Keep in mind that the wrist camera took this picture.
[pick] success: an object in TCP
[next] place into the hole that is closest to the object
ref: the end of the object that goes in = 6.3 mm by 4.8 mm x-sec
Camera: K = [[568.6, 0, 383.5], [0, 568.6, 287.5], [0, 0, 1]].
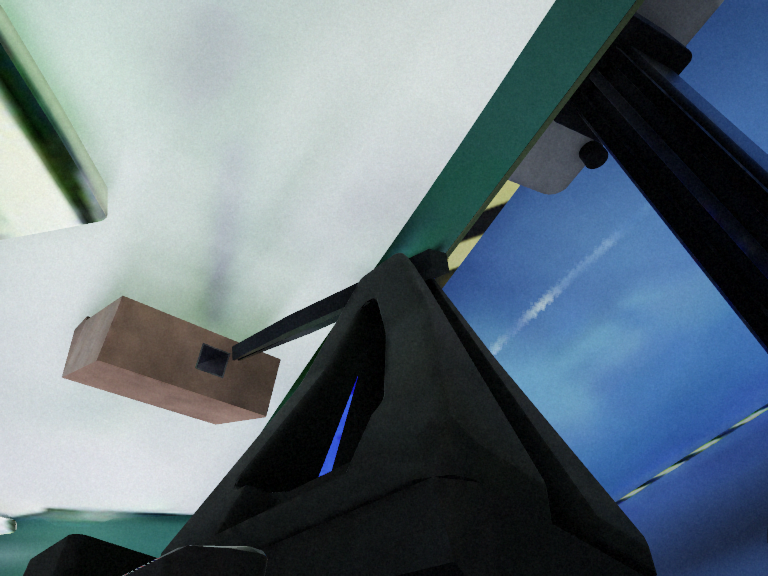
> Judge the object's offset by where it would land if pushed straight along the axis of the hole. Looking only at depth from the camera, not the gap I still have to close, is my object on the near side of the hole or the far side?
It's on the near side.
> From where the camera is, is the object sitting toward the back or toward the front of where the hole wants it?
front
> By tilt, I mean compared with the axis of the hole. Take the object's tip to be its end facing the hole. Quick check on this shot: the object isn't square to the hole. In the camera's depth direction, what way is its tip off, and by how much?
Toward the camera, 4°
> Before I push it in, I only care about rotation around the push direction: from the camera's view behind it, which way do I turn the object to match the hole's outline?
Clockwise
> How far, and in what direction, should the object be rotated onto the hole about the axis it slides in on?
17 degrees clockwise
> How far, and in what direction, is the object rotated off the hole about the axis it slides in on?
17 degrees counterclockwise
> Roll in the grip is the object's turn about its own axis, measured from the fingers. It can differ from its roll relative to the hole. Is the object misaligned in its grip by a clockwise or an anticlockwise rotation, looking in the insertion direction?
Anticlockwise
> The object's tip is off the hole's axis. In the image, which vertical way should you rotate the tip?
Up
